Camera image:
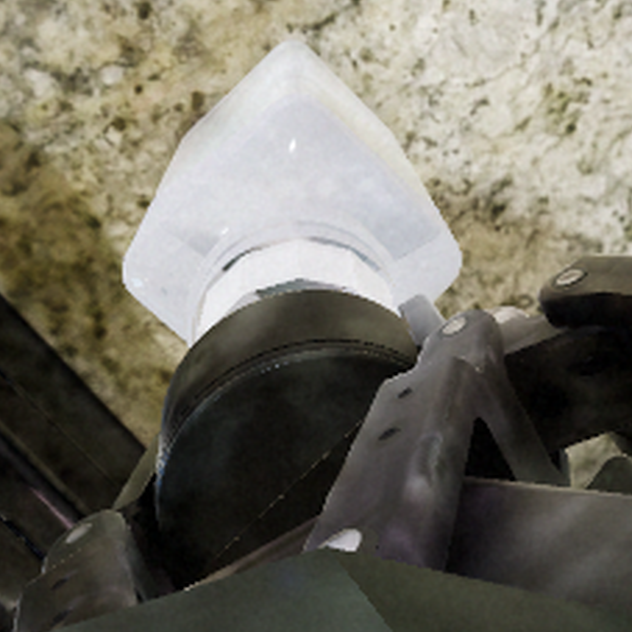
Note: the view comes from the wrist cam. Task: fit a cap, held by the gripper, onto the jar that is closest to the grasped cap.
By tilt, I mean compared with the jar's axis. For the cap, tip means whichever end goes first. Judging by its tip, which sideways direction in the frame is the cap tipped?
Left
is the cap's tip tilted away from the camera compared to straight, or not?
no
